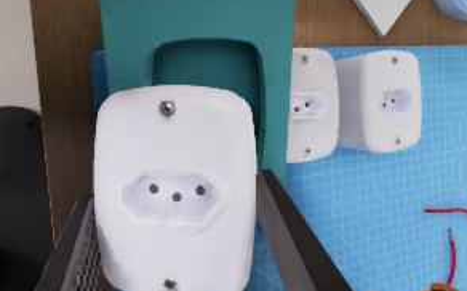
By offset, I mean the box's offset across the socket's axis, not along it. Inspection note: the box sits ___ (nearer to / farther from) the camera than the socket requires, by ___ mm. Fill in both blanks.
Farther from, 23.2 mm
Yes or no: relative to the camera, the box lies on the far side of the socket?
Yes
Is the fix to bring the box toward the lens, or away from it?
Toward the lens, 23.2 mm.
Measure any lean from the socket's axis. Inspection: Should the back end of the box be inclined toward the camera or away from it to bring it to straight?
The back end should be inclined 12° away from the camera.
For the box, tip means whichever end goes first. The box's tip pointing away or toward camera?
away
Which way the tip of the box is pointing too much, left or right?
It points too much to the right.
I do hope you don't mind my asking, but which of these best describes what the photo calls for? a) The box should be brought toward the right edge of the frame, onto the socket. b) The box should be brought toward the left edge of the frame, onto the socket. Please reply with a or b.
a
